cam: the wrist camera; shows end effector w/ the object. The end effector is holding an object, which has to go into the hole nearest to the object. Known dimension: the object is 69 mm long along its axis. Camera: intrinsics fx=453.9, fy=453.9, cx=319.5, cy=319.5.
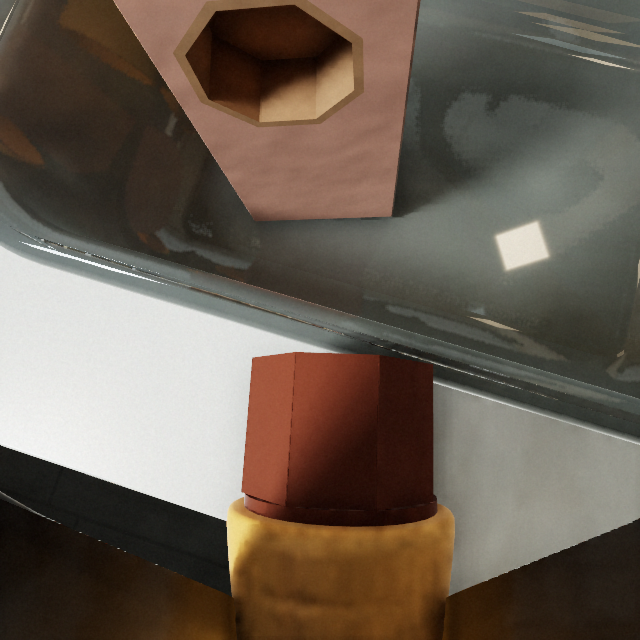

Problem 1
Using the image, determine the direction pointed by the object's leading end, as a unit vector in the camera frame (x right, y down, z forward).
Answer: [0.02, -0.98, 0.21]
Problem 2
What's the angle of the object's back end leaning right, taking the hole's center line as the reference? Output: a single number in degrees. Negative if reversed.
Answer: -1
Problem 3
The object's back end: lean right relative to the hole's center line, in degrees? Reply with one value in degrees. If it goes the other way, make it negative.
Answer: -1
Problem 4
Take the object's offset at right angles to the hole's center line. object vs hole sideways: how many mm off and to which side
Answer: 13.5 mm, right
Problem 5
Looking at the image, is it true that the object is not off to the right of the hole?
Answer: No
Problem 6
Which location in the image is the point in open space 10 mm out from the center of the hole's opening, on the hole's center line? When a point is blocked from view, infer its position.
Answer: (272, 119)
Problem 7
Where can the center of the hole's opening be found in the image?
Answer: (273, 73)
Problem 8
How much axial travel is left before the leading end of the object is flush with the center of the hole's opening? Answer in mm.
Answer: 57.4 mm
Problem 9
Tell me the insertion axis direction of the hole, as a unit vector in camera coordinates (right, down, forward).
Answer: [0.01, -0.99, 0.17]
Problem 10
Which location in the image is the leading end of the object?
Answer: (342, 362)
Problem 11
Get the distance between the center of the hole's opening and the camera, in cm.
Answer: 10.3 cm
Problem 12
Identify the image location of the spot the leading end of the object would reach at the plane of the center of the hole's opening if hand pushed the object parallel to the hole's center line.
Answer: (342, 71)
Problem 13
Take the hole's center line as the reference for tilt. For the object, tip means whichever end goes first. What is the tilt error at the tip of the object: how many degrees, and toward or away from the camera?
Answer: 2° away from the camera
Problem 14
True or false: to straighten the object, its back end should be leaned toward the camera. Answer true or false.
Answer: false
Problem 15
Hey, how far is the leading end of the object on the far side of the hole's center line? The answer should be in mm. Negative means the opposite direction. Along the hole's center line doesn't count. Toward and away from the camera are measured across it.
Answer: -1.1
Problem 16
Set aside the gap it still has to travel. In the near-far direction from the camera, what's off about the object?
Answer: It's too near the camera.
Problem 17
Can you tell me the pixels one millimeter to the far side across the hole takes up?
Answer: 3.6
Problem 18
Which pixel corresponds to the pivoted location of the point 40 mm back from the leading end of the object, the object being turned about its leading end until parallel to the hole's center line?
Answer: (343, 611)
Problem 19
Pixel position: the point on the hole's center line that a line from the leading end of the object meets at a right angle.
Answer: (266, 362)
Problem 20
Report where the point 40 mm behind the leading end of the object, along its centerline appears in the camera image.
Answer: (339, 616)
